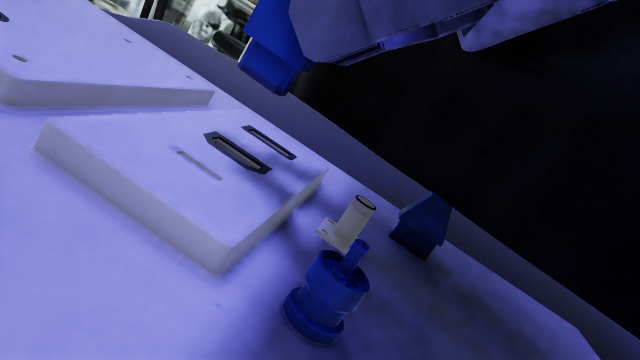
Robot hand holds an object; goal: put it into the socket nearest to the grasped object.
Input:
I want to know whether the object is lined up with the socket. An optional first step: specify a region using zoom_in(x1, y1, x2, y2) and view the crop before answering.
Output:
zoom_in(110, 0, 350, 240)
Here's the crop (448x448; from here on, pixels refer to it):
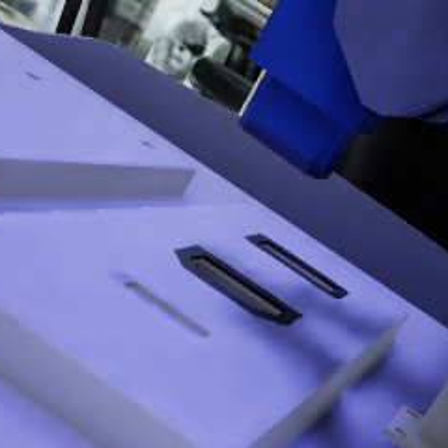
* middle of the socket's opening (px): [235, 285]
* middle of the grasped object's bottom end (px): [281, 151]
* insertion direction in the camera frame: [-0.53, 0.81, 0.25]
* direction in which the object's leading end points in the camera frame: [-0.54, 0.78, 0.32]
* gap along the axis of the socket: 24.2 mm
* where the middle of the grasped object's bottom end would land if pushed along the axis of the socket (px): [213, 271]
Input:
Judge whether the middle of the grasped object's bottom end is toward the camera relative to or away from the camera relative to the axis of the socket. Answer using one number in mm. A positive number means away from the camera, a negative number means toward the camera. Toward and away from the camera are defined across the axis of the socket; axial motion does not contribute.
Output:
0.9
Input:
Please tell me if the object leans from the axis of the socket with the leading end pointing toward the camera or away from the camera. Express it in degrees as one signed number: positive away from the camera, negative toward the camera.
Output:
5
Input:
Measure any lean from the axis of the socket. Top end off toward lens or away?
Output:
toward
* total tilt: 5°
